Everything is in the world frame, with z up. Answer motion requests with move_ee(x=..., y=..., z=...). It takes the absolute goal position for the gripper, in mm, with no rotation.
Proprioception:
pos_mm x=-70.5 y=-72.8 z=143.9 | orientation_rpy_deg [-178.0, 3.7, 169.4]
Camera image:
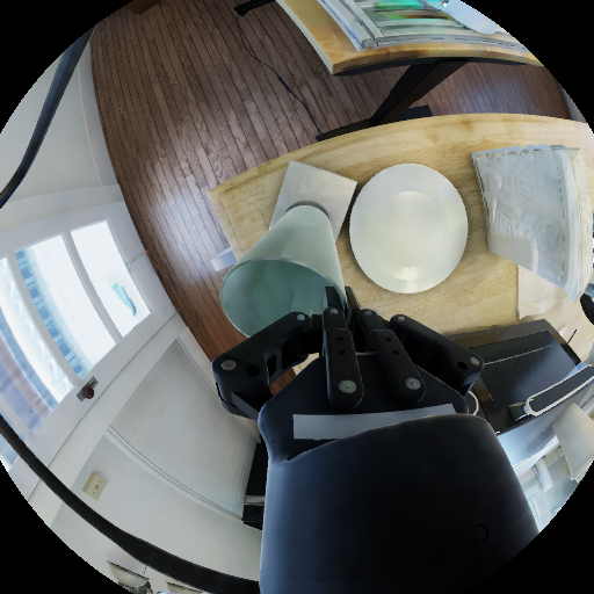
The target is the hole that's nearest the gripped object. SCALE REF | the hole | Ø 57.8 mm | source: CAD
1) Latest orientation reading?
[-178.0, 3.7, 169.4]
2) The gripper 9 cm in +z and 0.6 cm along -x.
move_ee(x=-76.5, y=-72.8, z=233.9)
